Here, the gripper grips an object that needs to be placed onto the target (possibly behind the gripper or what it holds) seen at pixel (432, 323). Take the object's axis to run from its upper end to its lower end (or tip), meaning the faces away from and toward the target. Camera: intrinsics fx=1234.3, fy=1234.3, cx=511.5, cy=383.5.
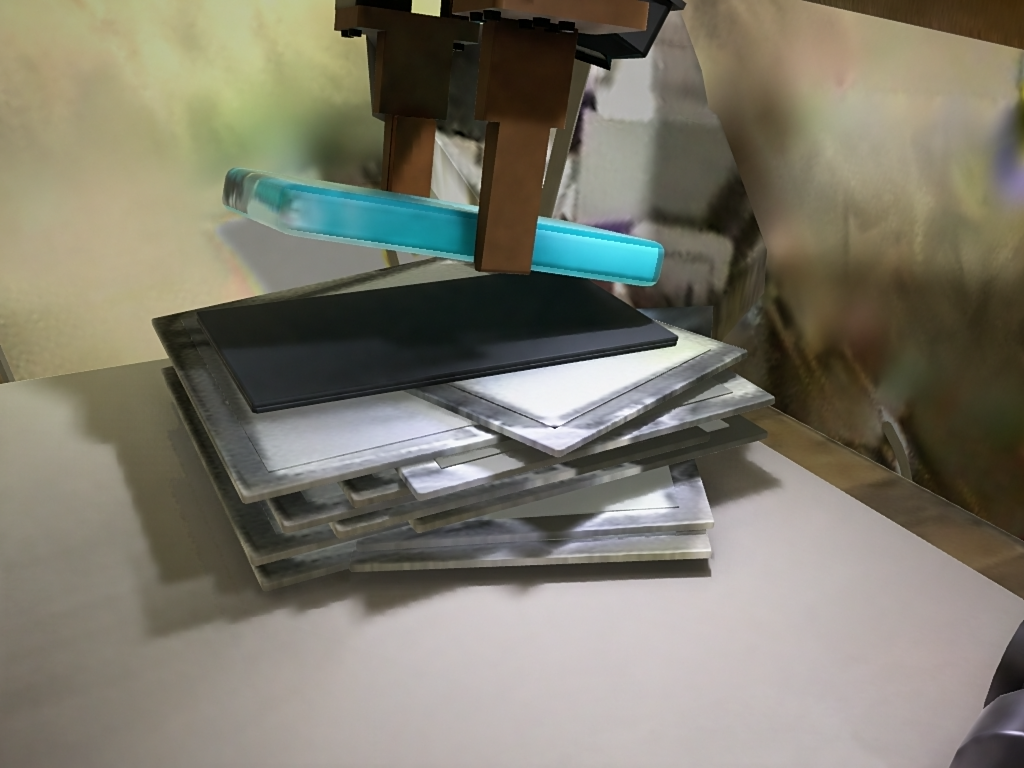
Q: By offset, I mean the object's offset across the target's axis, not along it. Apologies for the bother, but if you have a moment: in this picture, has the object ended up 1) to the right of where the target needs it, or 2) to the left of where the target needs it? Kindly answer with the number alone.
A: 1
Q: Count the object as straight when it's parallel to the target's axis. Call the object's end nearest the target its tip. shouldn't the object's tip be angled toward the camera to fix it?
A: no
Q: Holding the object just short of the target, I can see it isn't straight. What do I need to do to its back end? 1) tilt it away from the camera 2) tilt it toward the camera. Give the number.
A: 2
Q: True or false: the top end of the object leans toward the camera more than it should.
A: False
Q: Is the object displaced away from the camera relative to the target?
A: Yes
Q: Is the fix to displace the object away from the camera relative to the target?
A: No
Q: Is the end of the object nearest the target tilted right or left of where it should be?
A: left
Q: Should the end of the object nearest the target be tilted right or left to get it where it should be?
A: right
